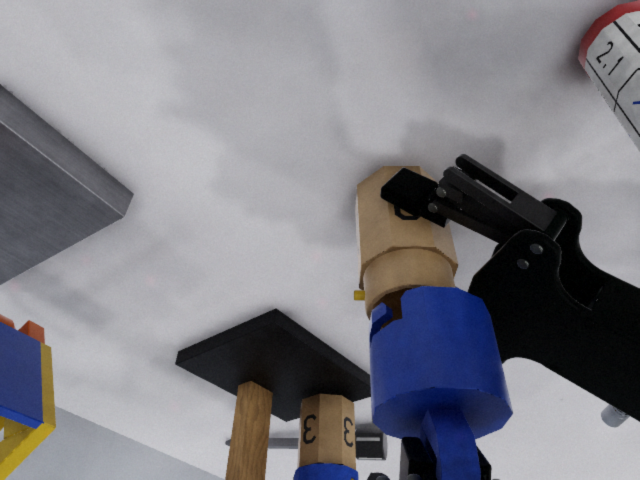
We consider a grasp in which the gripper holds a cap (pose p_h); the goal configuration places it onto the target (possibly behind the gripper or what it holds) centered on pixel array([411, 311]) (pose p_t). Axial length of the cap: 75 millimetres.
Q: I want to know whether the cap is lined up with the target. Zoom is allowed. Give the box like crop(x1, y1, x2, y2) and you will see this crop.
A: crop(310, 170, 620, 480)
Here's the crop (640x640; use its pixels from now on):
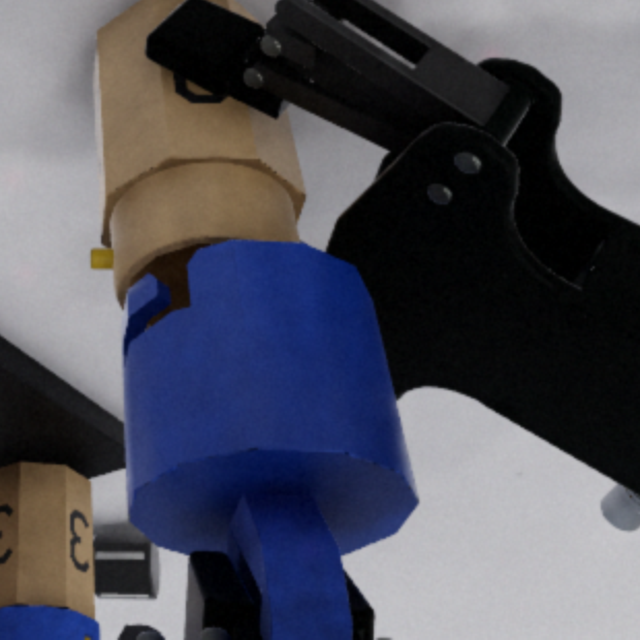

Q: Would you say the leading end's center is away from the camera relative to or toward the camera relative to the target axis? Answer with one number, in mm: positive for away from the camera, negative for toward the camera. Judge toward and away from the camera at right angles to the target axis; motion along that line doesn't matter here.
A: 1.5

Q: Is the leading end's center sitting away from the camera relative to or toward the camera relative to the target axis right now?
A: Away

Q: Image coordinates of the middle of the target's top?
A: (209, 292)

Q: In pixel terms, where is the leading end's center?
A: (243, 312)

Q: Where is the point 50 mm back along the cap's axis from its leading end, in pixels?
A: (276, 565)

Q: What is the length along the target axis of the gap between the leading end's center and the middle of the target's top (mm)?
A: 4.6 mm

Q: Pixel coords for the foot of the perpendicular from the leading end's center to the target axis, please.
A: (212, 311)

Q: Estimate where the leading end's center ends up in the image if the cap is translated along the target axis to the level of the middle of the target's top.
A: (240, 293)
